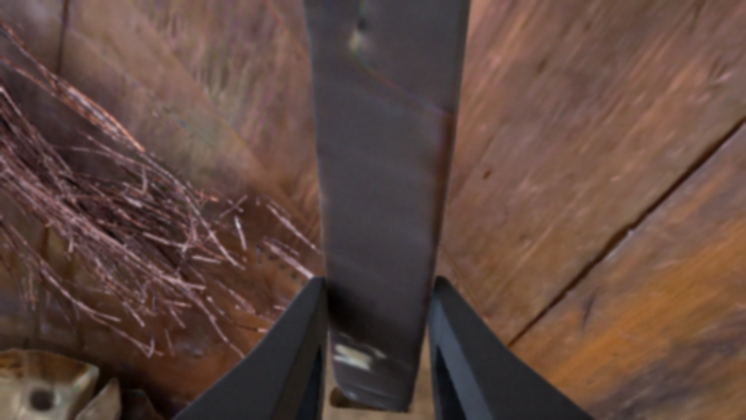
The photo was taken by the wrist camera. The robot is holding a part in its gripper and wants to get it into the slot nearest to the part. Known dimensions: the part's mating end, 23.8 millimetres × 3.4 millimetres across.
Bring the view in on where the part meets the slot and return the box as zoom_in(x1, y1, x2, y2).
zoom_in(210, 50, 580, 420)
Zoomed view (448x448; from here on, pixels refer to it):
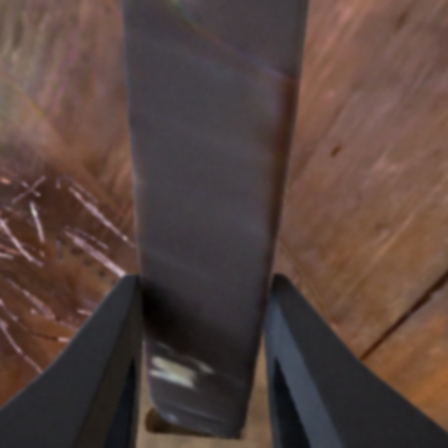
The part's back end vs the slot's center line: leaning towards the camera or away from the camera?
towards
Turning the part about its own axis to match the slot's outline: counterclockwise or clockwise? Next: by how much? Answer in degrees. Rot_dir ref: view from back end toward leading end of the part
counterclockwise, 13°
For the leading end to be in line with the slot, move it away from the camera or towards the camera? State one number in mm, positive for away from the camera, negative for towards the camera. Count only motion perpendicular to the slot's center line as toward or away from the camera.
12.9
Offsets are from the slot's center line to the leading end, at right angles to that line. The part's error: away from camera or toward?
Toward the camera.
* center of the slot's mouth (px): (196, 422)
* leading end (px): (195, 426)
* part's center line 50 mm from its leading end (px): (198, 295)
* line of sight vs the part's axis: 26°
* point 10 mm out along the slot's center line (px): (197, 401)
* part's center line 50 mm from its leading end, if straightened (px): (200, 273)
